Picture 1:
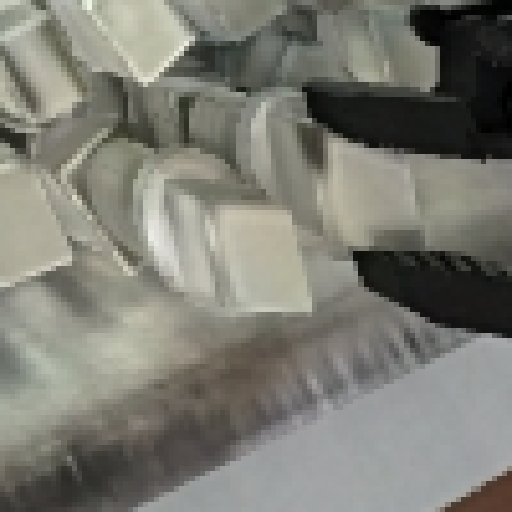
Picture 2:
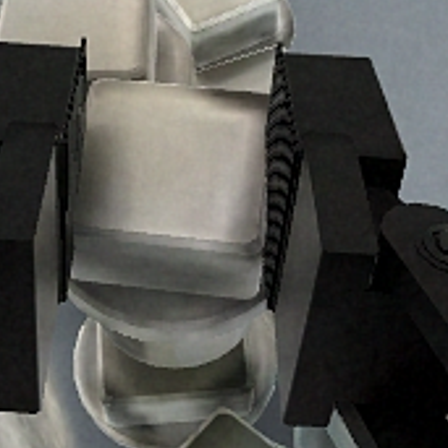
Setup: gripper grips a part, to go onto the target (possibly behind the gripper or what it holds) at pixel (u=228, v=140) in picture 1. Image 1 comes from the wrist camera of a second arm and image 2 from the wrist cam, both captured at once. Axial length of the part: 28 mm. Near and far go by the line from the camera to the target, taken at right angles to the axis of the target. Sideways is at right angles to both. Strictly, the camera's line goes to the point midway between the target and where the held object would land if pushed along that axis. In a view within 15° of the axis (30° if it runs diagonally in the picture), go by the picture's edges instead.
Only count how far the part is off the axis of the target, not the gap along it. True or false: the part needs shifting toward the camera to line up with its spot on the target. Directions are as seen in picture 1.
False
